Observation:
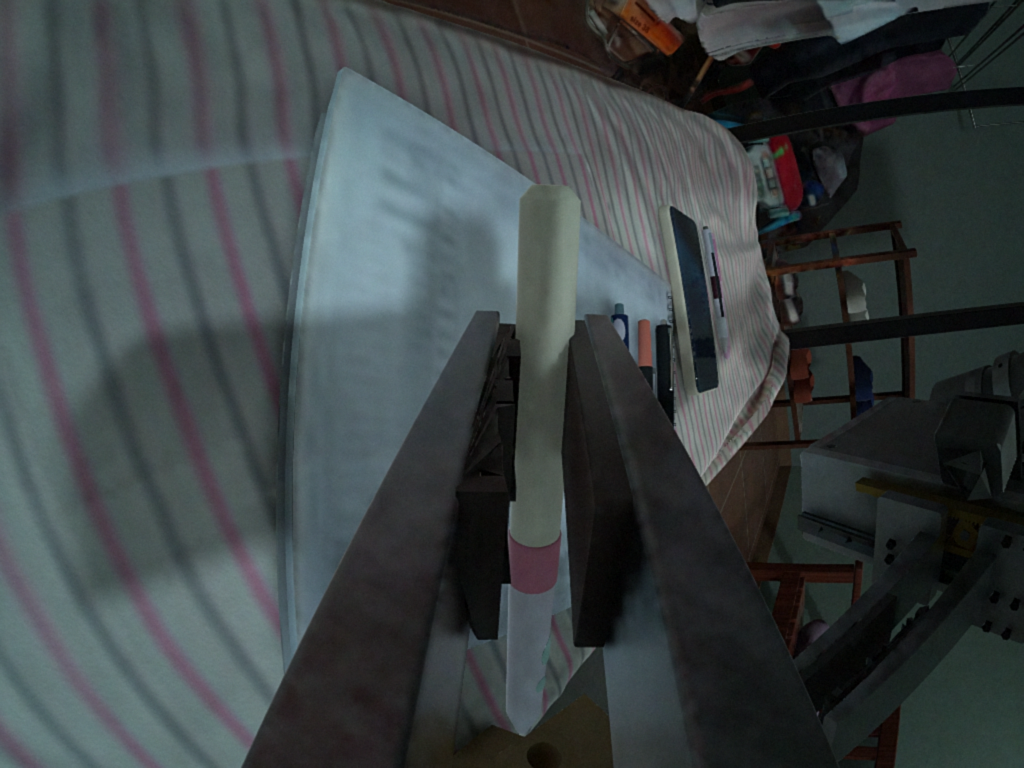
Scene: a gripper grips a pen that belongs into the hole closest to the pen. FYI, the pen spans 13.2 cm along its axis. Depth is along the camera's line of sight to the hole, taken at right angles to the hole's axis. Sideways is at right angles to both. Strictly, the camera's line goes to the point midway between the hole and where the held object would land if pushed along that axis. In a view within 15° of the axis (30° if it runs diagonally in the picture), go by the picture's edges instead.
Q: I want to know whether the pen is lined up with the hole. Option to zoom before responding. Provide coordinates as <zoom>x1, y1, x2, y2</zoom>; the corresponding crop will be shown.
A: <zoom>450, 578, 640, 768</zoom>
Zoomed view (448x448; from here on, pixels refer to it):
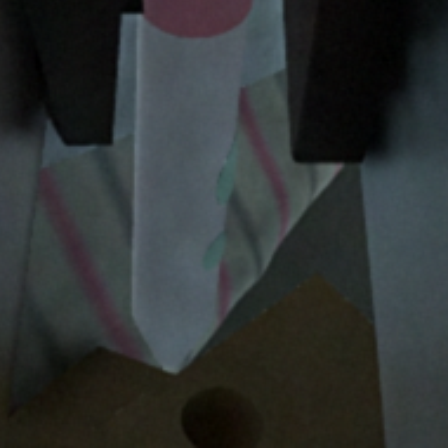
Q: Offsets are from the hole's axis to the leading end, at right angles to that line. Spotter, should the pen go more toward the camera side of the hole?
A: No
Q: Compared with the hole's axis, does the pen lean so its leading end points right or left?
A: Right
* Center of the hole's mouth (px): [222, 422]
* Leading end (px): [169, 357]
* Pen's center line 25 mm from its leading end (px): [177, 246]
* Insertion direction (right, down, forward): [-0.18, 0.89, 0.42]
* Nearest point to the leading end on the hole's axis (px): [273, 338]
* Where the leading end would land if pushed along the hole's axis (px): [130, 439]
